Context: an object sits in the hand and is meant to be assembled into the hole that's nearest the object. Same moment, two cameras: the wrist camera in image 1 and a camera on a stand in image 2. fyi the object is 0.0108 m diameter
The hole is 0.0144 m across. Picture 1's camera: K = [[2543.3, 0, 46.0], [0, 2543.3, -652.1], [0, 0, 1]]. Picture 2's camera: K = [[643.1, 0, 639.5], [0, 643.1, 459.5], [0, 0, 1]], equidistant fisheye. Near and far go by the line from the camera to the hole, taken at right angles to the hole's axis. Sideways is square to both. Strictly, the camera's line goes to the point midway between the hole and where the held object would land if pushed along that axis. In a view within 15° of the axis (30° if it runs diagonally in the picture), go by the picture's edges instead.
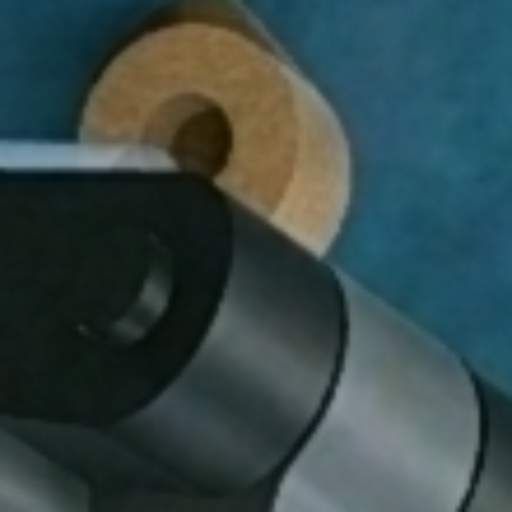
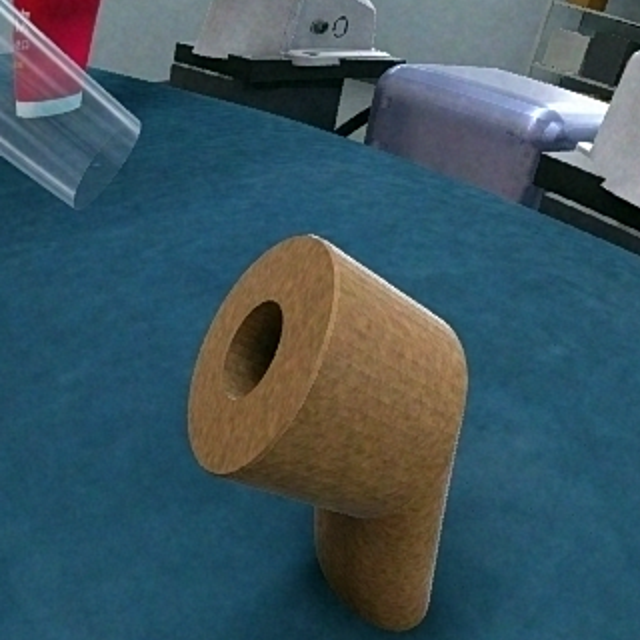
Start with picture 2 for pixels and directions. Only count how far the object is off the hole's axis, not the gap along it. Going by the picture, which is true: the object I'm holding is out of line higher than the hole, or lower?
higher

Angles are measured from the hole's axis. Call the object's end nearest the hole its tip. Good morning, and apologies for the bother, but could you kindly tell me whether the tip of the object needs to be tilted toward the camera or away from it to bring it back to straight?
Toward

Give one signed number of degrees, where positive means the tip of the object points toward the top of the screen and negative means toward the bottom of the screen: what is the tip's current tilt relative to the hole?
-5

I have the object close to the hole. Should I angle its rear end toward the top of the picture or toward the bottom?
Bottom

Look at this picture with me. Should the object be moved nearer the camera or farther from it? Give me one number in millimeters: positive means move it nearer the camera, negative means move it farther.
-9 mm

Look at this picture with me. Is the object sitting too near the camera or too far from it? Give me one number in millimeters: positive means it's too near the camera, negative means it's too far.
+9 mm
